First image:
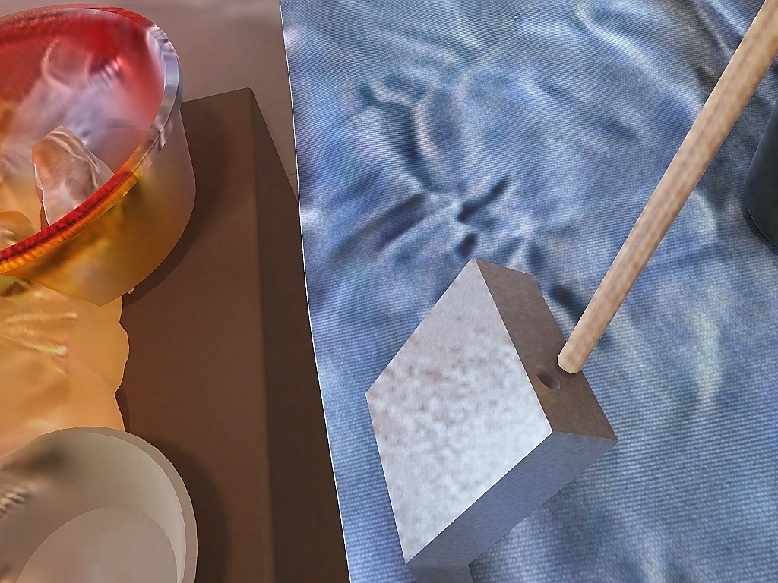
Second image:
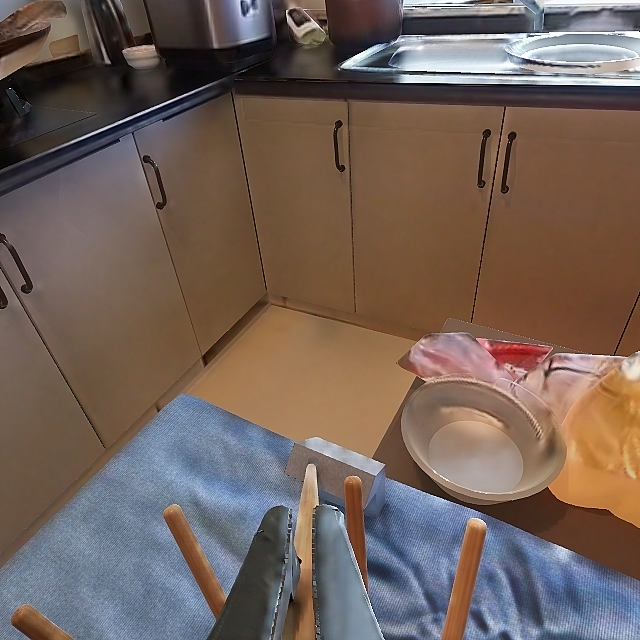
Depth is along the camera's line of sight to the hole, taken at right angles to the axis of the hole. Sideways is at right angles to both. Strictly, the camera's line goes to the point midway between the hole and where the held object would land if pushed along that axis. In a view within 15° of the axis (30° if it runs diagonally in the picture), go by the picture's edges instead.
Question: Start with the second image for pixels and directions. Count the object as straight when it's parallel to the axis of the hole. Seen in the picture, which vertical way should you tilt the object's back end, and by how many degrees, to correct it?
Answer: Up, 6°

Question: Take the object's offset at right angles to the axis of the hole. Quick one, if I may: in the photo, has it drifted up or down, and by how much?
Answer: Down, 3.1 mm

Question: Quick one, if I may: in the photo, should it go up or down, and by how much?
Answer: Up, 3.1 mm

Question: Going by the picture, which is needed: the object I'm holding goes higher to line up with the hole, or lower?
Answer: higher

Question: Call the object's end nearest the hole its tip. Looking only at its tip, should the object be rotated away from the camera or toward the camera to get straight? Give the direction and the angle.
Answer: Toward the camera, 12°

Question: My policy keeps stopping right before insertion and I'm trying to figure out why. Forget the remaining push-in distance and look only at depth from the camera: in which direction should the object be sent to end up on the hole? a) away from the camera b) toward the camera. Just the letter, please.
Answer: b

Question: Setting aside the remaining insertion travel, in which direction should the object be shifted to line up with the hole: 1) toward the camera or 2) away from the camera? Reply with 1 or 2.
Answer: 1
